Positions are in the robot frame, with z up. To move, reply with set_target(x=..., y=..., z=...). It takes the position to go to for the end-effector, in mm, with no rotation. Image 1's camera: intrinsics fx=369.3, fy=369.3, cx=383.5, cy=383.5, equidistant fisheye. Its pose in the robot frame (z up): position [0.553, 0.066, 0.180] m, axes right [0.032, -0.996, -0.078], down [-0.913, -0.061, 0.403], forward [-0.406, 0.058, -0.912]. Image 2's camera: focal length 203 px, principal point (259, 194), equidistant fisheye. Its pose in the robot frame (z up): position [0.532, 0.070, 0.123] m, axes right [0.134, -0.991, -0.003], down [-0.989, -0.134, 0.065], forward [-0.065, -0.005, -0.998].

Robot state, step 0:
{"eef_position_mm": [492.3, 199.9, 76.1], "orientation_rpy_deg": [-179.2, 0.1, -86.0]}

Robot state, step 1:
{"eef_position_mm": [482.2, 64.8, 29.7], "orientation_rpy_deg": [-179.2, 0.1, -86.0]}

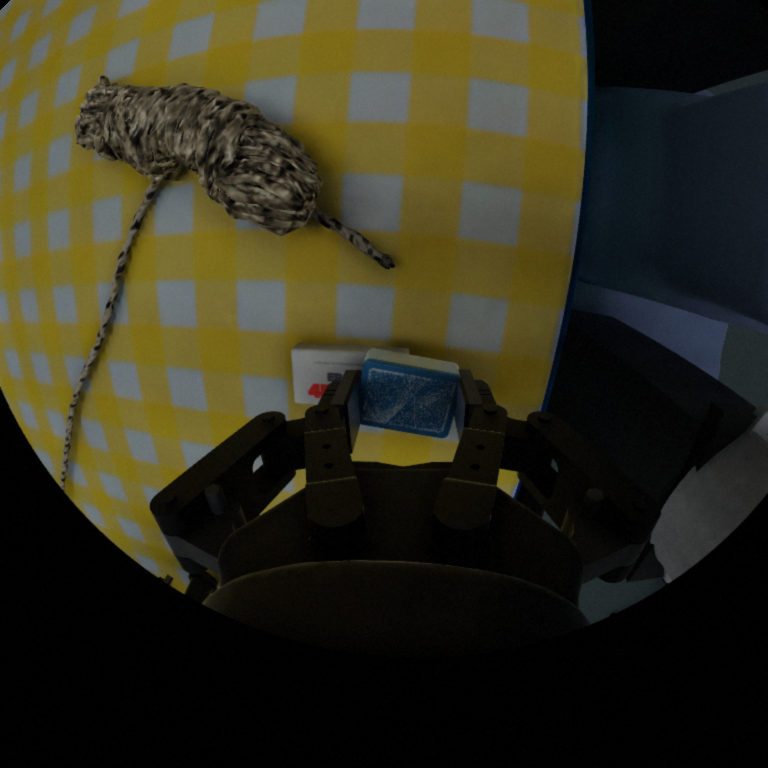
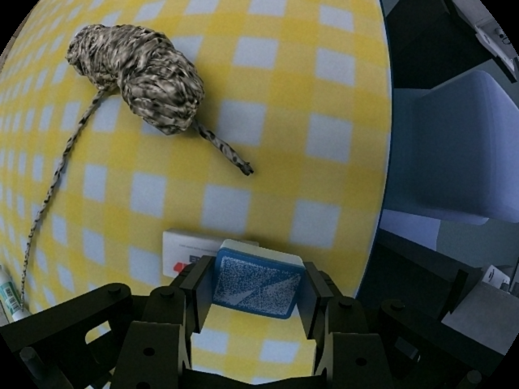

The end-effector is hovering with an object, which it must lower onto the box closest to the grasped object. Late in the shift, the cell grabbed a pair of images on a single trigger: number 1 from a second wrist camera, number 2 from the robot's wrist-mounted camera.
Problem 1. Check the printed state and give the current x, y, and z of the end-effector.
[482.2, 64.8, 29.7]
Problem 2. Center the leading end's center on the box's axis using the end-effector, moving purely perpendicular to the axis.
set_target(x=479.2, y=94.7, z=29.7)
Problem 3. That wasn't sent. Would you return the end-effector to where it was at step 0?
set_target(x=492.3, y=199.9, z=76.1)
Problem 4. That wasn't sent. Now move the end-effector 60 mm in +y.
set_target(x=482.2, y=124.8, z=29.7)
